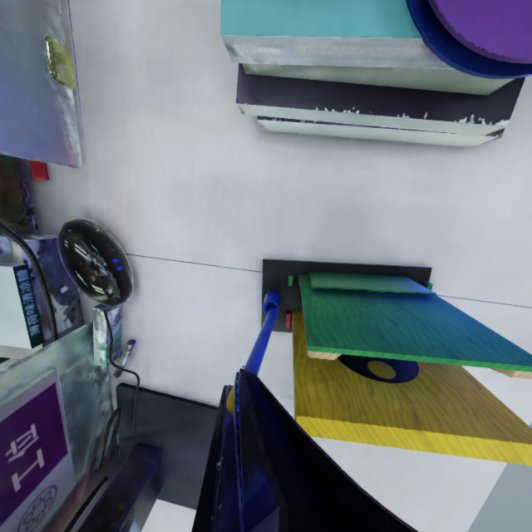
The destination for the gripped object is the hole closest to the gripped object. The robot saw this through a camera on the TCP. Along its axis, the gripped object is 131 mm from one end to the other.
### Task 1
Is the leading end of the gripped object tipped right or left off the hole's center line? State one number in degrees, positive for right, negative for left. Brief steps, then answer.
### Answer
Leading end at [273, 310]
50 mm back along its center line: [265, 331]
If it were straight, that would be at [269, 336]
The difference has a component of 4.8 px left
At about 1.16 px/mm, that's 4.8 / 1.16 = 4.1 mm
Its rear end leans asin(4.1 / 50) = 5° that way, so its leading end points right
Final answer: 5

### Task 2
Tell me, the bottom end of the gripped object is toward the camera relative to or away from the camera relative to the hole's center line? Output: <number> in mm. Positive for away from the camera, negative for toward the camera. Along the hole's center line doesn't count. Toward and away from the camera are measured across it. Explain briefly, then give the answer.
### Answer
Leading end at [273, 310], hole at [270, 307]
Gap along the axis ≈ 3.6 mm
Pushed straight in, it lands at [274, 308]
Its miss has a component of 0.3 px away from the camera
Scale that way ≈ 0.82 px/mm
Offset = 0.3 / 0.82 = 0.4 mm
Final answer: 0.4

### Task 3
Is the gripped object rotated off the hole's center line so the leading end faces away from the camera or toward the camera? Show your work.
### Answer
Leading end at [273, 310]
50 mm back along its center line: [265, 331]
If it were straight, that would be at [269, 336]
The difference has a component of 3.8 px toward the camera
At about 1.02 px/mm, that's 3.8 / 1.02 = 3.7 mm
Its rear end leans asin(3.7 / 50) = 4° that way, so its leading end points away from the camera
Final answer: away

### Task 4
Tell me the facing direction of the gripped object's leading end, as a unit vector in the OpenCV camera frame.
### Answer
[0.18, -0.16, 0.97]

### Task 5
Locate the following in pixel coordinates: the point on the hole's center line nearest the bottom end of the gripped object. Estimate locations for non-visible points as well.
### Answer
[270, 309]
